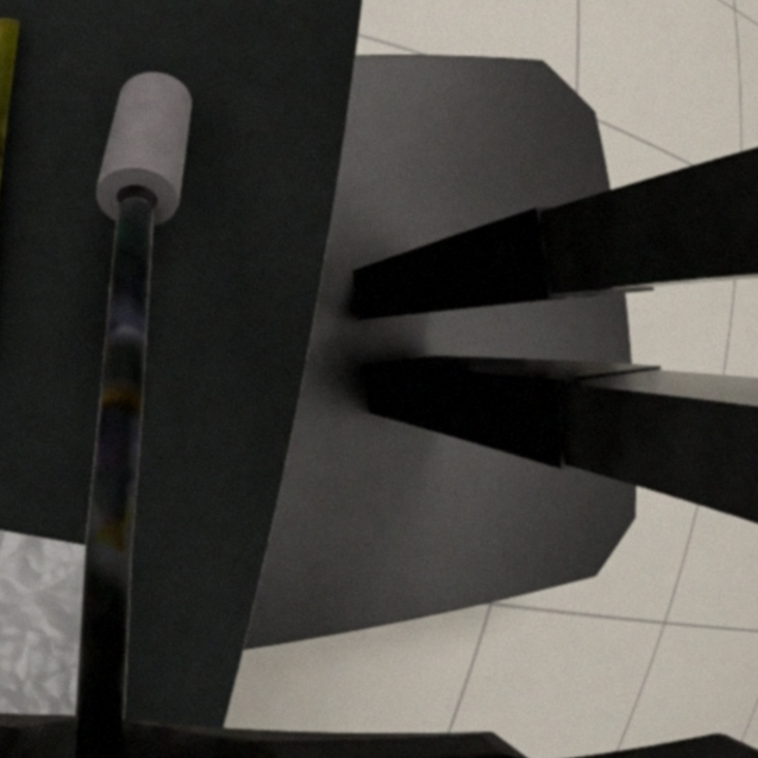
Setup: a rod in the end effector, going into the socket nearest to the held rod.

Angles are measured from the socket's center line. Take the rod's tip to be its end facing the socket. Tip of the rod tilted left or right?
Left
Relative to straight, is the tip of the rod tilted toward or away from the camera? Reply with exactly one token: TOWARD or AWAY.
TOWARD
